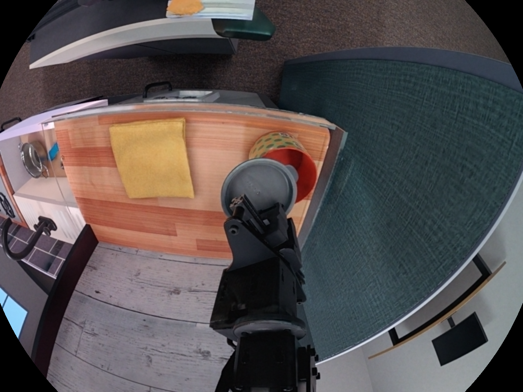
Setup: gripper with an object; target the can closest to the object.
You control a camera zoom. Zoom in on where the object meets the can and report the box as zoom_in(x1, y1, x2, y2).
zoom_in(160, 90, 350, 280)
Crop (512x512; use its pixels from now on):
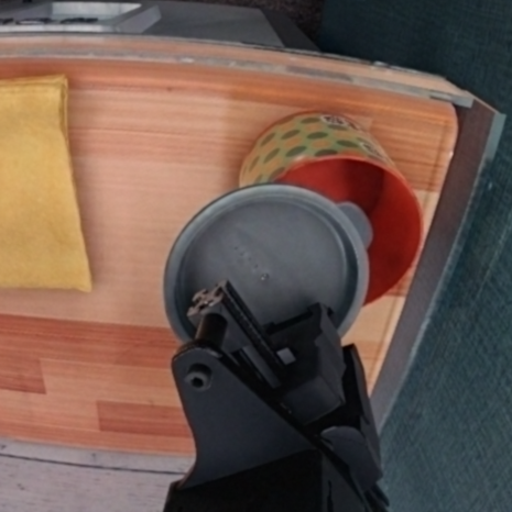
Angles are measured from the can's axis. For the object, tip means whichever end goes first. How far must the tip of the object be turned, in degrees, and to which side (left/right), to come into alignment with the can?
11 degrees, right
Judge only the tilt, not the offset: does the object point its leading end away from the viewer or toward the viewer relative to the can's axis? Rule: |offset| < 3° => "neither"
Away
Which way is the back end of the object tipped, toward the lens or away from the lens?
Toward the lens
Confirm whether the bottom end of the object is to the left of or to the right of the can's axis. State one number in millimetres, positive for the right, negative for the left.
-25.4
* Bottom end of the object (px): (265, 280)
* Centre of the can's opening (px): (335, 241)
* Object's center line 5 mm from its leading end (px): (269, 286)
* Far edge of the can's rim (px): (347, 310)
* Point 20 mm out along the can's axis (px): (346, 274)
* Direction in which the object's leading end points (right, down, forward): [-0.23, -0.40, 0.89]
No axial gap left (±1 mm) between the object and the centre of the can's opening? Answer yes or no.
No
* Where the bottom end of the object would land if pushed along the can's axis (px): (262, 256)
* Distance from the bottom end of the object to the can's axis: 25.4 mm
